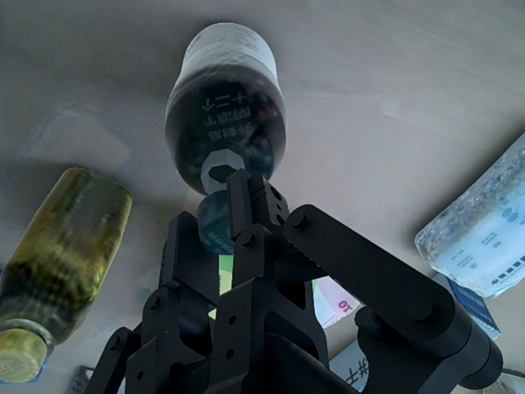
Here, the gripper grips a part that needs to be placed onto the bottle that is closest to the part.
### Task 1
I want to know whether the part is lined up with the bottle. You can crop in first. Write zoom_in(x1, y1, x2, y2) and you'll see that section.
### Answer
zoom_in(180, 130, 300, 250)
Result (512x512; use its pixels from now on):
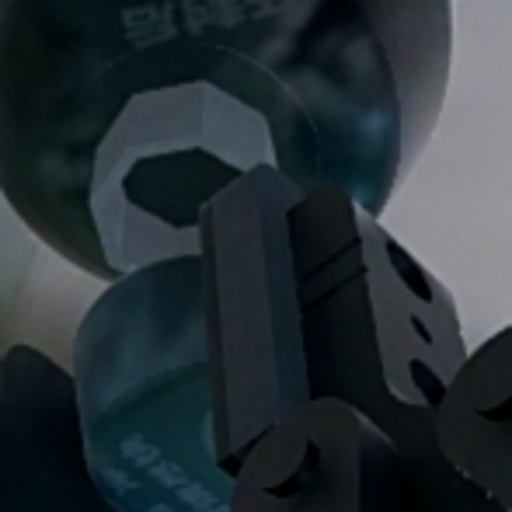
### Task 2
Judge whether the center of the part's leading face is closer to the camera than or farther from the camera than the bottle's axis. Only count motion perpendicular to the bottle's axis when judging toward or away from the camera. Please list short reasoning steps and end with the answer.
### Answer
Leading end at [200, 342], bottle at [185, 217]
Gap along the axis ≈ 18.5 mm
Pushed straight on, it lands at [204, 243]
Its miss has a component of 24.2 px farther from the camera
Scale that way ≈ 8.28 px/mm
Offset = 24.2 / 8.28 = 2.9 mm
Answer: farther
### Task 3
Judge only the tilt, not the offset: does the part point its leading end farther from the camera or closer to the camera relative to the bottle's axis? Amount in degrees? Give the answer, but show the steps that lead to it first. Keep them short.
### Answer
If it were straight, the part would be seen about 34° from end-on
It's seen about 43° from end-on
Its back end leans 43 - 34 = 9° farther from the camera, so its leading end points closer to the camera
Answer: 9° closer
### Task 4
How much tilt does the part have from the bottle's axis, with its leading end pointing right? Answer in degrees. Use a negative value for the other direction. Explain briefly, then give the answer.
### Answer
Leading end at [200, 342]
10 mm back along its center line: [212, 416]
If it were straight, that would be at [197, 404]
The difference has a component of 15.2 px right
At about 10.89 px/mm, that's 15.2 / 10.89 = 1.4 mm
Its back end leans asin(1.4 / 10) = 8° that way, so its leading end points left
Answer: -8
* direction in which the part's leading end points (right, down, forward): [-0.17, -0.65, 0.74]
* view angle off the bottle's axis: 31°
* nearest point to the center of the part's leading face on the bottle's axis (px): [179, 316]
